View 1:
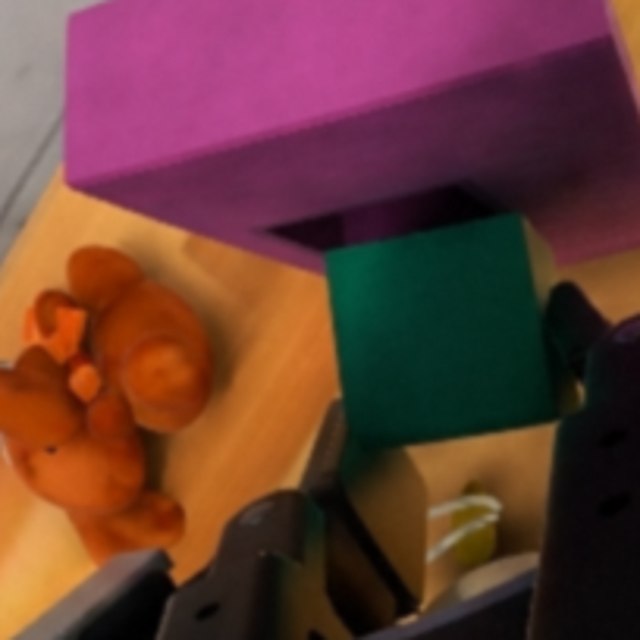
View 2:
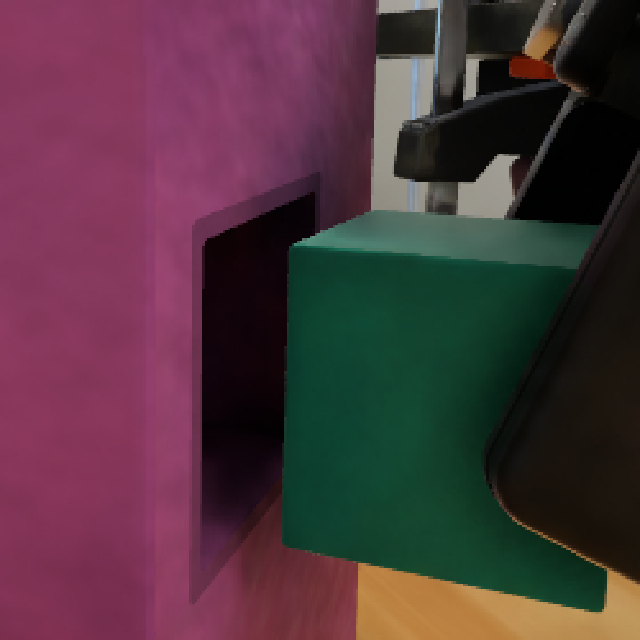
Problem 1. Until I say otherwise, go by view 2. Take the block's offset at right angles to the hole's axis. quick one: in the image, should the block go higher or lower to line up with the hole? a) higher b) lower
b
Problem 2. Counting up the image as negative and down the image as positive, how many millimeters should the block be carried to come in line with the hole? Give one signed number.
+1.0 mm
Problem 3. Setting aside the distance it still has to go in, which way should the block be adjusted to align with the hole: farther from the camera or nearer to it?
Nearer
